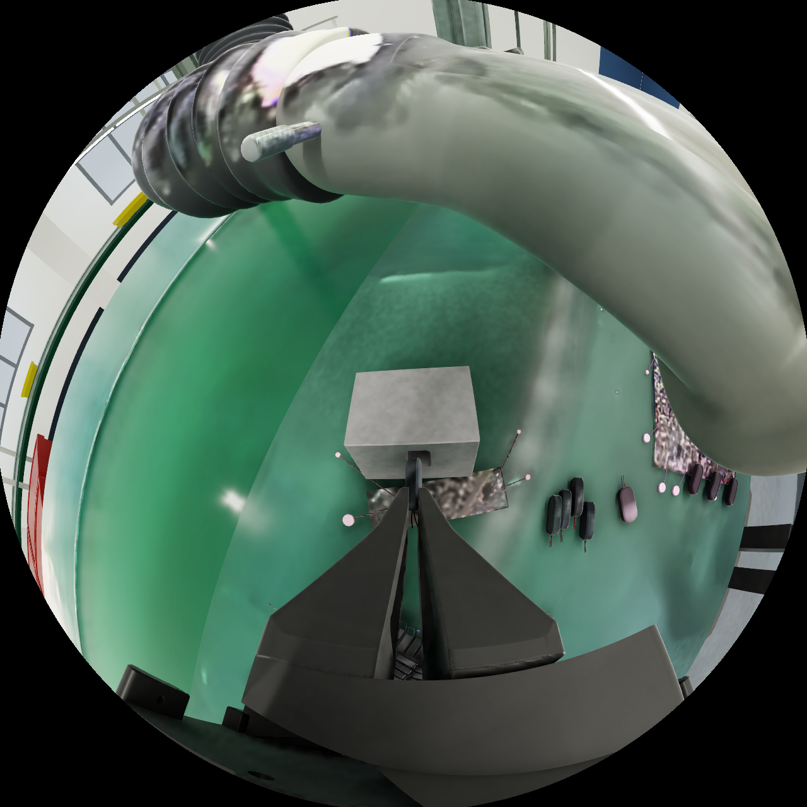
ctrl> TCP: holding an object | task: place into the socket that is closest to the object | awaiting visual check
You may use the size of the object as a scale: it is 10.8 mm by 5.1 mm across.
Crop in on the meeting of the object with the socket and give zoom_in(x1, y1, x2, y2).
zoom_in(360, 420, 480, 540)
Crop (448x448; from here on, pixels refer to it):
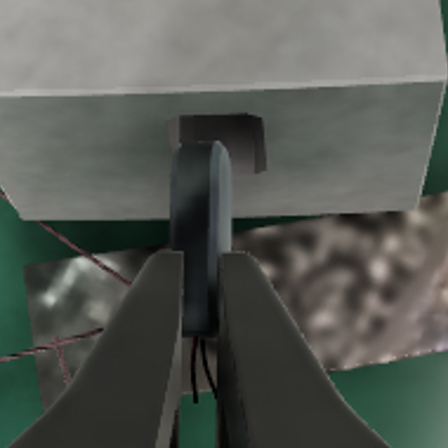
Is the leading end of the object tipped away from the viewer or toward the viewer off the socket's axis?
toward
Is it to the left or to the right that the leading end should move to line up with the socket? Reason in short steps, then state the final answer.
Leading end at (203, 142), socket at (218, 146)
Gap along the axis ≈ 0.4 mm
Pushed straight in, it lands at (203, 139)
Its miss has a component of 15.0 px to the left
Scale that way ≈ 9.05 px/mm
Offset = 15.0 / 9.05 = 1.7 mm
=> right
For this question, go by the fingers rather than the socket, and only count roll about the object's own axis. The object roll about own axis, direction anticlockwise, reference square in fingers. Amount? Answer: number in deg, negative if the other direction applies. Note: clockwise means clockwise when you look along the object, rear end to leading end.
11
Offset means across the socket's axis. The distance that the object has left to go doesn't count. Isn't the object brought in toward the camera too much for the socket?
Yes
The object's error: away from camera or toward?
Toward the camera.
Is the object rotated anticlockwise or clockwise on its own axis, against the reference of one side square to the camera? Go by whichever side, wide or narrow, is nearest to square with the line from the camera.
anticlockwise
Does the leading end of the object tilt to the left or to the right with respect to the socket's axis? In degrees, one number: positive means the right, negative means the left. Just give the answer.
0
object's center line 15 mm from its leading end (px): (200, 277)
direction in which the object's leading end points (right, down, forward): [0.03, -0.91, 0.42]
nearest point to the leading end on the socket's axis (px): (218, 150)
